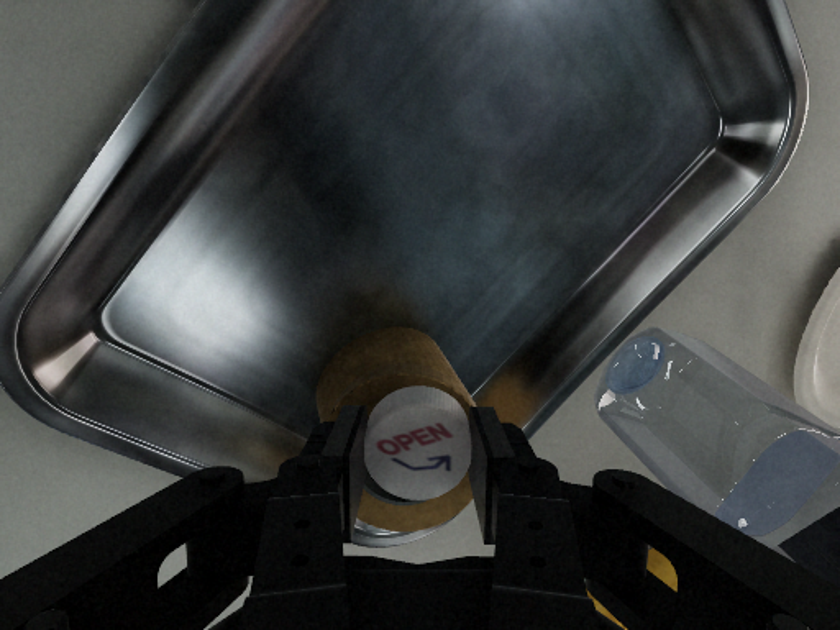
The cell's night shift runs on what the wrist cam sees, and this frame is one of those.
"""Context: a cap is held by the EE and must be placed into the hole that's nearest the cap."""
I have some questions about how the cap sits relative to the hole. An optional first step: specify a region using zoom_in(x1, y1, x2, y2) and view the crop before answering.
zoom_in(290, 290, 570, 570)
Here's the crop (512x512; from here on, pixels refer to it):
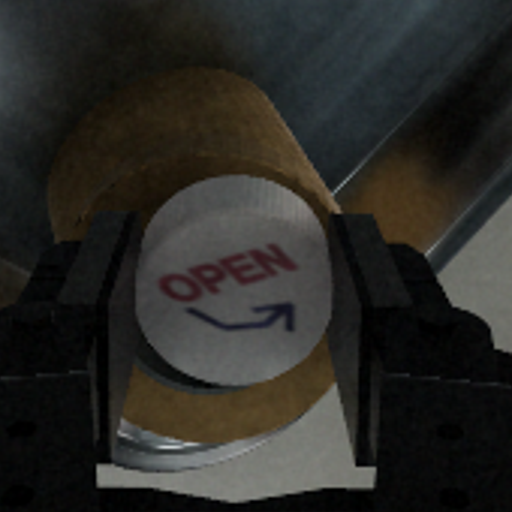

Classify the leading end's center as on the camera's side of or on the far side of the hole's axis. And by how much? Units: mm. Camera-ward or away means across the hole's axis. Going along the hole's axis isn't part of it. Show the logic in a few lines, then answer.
Leading end at (234, 262), hole at (209, 303)
Gap along the axis ≈ 12.8 mm
Pushed straight in, it lands at (233, 234)
Its miss has a component of 69.0 px towards the camera
Scale that way ≈ 5.17 px/mm
Offset = 69.0 / 5.17 = 13.3 mm
Final answer: 13.3 mm to the camera's side

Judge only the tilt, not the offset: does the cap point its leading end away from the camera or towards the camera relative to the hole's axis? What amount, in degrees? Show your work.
If it were straight, the cap would be seen about 23° from end-on
It's seen about 28° from end-on
Its rear end leans 28 - 23 = 5° away from the camera, so its leading end points towards the camera
Final answer: 5 degrees towards

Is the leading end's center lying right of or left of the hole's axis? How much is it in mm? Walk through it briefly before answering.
Leading end at (234, 262), hole at (209, 303)
Gap along the axis ≈ 12.8 mm
Pushed straight in, it lands at (233, 234)
Its miss has a component of 23.5 px right
Scale that way ≈ 5.47 px/mm
Offset = 23.5 / 5.47 = 4.3 mm
Final answer: 4.3 mm right

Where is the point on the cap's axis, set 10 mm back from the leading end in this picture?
(233, 291)

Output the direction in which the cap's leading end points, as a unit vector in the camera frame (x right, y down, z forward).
[0.01, -0.25, 0.97]

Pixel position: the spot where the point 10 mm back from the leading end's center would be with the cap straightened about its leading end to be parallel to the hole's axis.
(234, 287)
